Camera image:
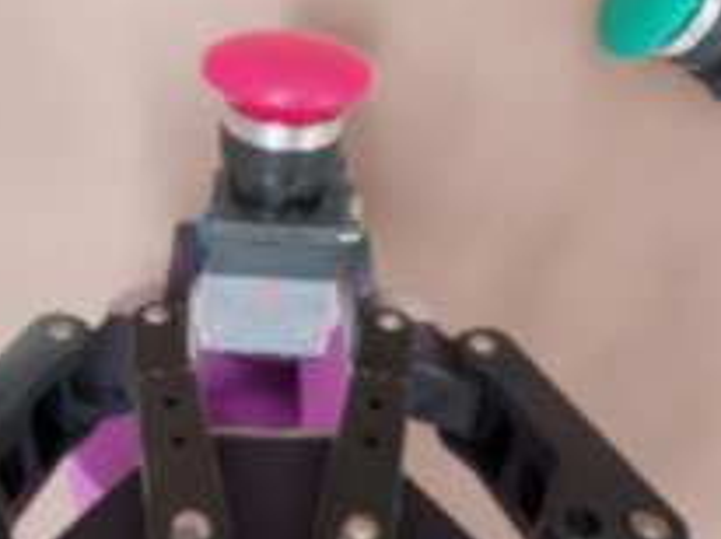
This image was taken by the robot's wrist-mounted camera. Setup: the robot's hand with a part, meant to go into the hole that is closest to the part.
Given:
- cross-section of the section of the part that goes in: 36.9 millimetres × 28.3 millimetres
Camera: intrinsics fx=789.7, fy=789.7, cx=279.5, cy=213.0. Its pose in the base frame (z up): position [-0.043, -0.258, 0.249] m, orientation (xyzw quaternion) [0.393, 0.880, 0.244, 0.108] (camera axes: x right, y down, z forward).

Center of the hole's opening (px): (237, 391)
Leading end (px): (261, 326)
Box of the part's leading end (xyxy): [199, 292, 322, 364]
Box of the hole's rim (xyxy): [168, 353, 302, 432]
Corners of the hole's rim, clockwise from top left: (179, 353), (299, 362), (302, 432), (168, 423)
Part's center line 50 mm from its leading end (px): (277, 165)
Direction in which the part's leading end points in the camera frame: [-0.09, 0.86, 0.51]
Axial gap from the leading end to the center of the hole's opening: 33.9 mm
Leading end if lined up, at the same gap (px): (246, 303)
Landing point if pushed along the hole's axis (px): (250, 415)

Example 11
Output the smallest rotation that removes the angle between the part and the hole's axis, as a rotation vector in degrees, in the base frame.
[0, 0, -1]

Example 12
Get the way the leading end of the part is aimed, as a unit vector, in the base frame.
[0.80, 0.60, 0.00]

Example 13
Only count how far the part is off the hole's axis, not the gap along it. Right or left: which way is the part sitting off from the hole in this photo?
right

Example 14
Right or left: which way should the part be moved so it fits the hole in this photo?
left

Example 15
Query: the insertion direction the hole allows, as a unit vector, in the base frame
[0.81, 0.59, 0.00]

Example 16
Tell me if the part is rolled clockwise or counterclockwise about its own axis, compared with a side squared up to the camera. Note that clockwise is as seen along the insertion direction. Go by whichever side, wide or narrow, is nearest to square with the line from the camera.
Counterclockwise

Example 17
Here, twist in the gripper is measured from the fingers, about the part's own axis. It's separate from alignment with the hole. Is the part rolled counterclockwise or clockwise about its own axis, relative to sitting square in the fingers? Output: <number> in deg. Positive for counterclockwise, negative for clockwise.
+1

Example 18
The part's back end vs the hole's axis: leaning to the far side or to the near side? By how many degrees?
0°

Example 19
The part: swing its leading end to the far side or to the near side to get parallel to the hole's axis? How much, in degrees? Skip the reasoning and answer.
0°

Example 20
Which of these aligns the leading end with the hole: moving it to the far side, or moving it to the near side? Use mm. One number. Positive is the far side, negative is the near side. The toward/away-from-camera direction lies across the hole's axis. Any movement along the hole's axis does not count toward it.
+9.6

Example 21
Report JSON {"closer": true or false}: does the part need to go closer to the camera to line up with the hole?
{"closer": false}
